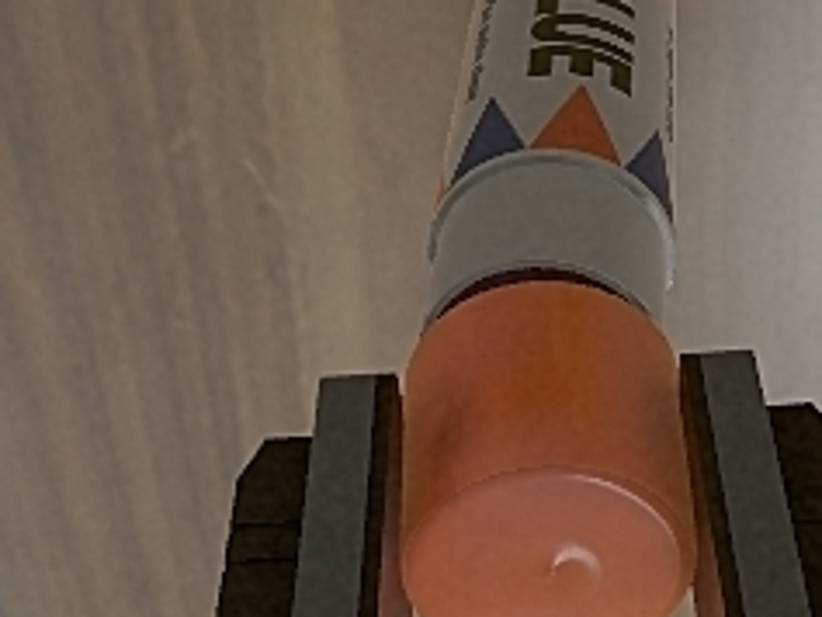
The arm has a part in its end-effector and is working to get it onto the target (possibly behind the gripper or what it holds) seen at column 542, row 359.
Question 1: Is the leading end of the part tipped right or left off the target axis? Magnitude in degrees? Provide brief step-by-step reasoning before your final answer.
Leading end at [542, 388]
20 mm back along its center line: [548, 534]
If it were straight, that would be at [528, 533]
The difference has a component of 19.6 px right
At about 11.12 px/mm, that's 19.6 / 11.12 = 1.8 mm
Its rear end leans asin(1.8 / 20) = 5° that way, so its leading end points left
=> 5° left
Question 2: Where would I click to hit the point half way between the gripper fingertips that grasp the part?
[546, 482]
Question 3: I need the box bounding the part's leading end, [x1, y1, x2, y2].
[404, 280, 678, 488]
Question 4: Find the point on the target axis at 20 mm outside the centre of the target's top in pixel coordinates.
[528, 498]
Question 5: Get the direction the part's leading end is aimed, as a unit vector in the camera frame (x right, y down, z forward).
[-0.09, -0.59, 0.80]
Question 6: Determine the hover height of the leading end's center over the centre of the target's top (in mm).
4.1
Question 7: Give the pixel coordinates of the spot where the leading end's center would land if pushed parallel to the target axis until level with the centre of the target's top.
[545, 362]
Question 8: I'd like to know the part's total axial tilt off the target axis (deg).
5
